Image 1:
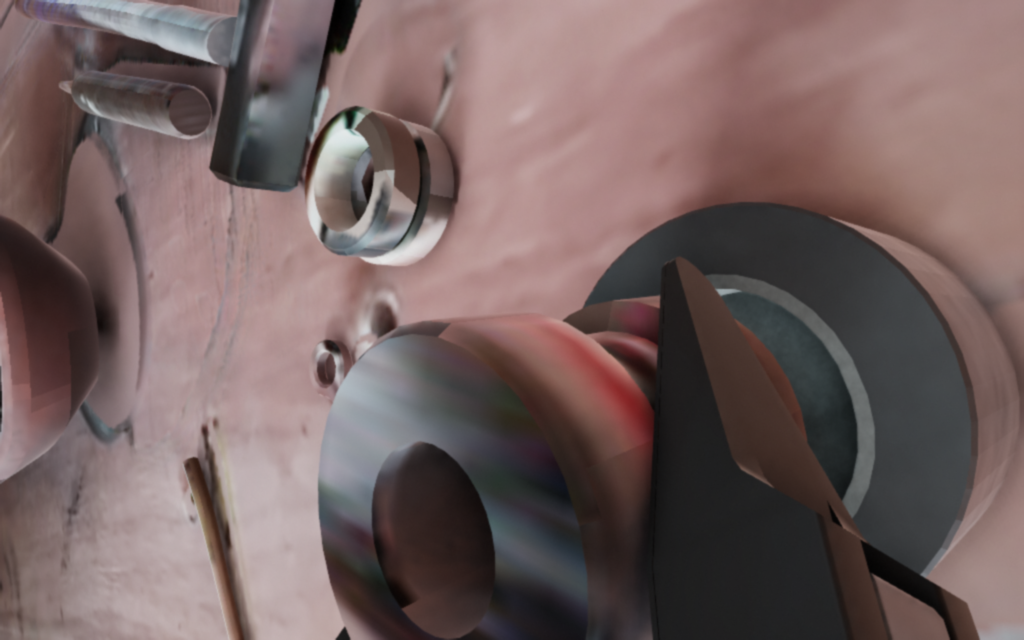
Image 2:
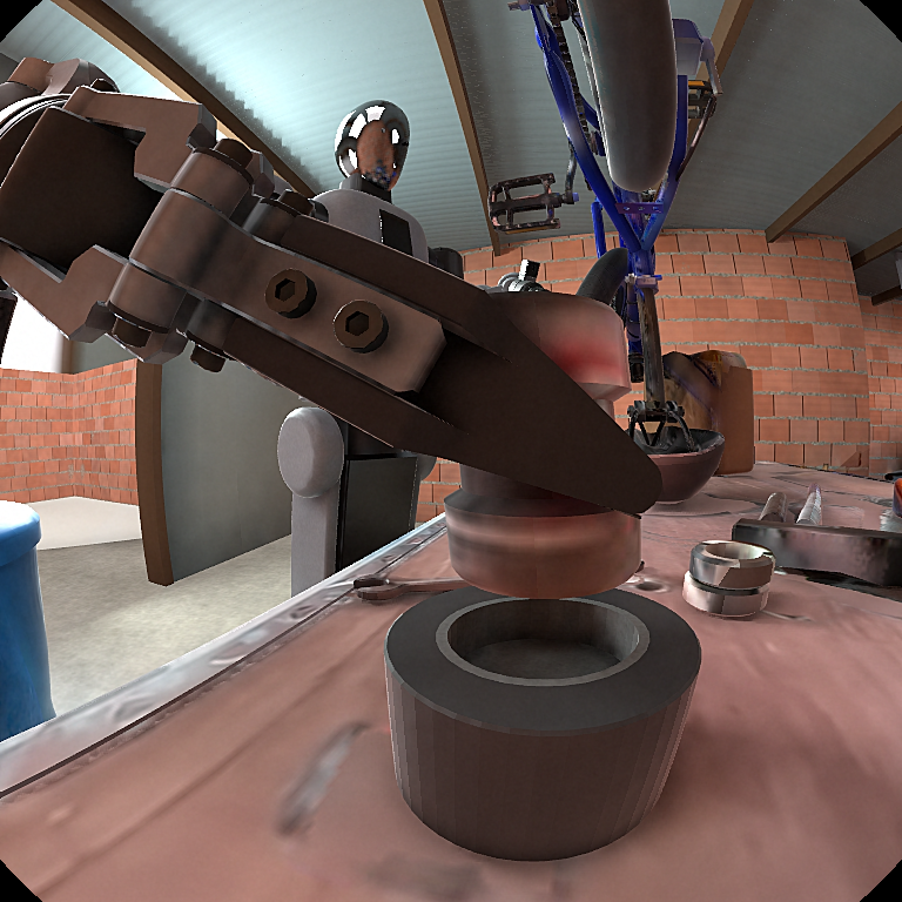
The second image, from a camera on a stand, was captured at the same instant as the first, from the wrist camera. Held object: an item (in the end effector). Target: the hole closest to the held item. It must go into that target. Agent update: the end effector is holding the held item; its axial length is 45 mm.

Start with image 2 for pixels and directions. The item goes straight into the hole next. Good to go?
Yes. It's lined up and straight, so push it straight in.
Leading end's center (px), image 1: (678, 428)
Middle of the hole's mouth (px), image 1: (726, 415)
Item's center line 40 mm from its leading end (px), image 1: (456, 482)
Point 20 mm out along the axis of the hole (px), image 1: (653, 431)
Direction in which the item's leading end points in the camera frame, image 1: [0.65, 0.00, 0.76]
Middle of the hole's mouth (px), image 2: (544, 631)
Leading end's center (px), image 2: (546, 565)
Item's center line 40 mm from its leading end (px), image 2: (545, 343)
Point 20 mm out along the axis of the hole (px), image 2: (549, 532)
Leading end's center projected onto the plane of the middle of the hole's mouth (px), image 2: (542, 631)
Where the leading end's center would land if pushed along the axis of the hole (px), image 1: (725, 418)
